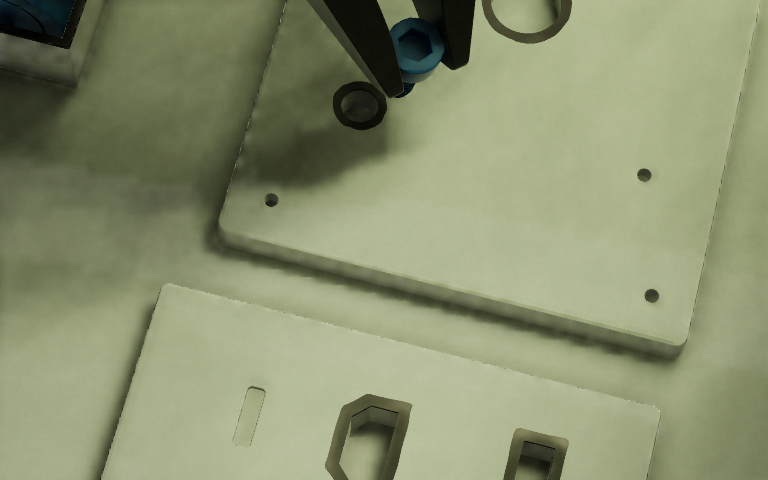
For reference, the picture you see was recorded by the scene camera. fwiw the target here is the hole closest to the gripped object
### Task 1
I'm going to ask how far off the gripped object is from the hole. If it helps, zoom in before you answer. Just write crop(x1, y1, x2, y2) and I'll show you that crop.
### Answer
crop(320, 0, 480, 160)
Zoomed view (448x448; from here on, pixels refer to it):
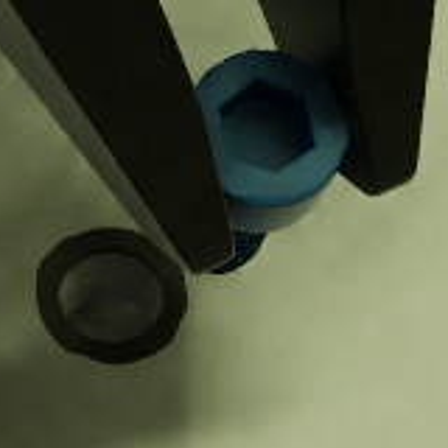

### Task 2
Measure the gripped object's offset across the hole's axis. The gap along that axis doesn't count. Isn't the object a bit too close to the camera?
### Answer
No

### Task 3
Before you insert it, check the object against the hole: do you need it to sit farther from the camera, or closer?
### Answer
Closer

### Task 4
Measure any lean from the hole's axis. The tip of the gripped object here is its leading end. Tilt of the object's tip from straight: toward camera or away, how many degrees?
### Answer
Away, 9°

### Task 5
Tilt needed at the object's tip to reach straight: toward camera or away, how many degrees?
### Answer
Toward, 9°

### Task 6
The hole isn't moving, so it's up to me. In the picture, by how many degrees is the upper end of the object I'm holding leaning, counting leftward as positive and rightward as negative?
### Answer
-7°

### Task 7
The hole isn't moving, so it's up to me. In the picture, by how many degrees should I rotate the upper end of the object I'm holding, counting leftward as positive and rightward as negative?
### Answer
7°
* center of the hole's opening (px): (111,294)
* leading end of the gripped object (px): (213,227)
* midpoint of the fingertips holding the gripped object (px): (294,201)
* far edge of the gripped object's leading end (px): (217,179)
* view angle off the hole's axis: 26 degrees
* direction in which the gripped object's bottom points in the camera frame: [-0.14, 0.21, 0.97]
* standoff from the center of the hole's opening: 12 mm
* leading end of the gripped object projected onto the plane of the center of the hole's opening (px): (207,292)
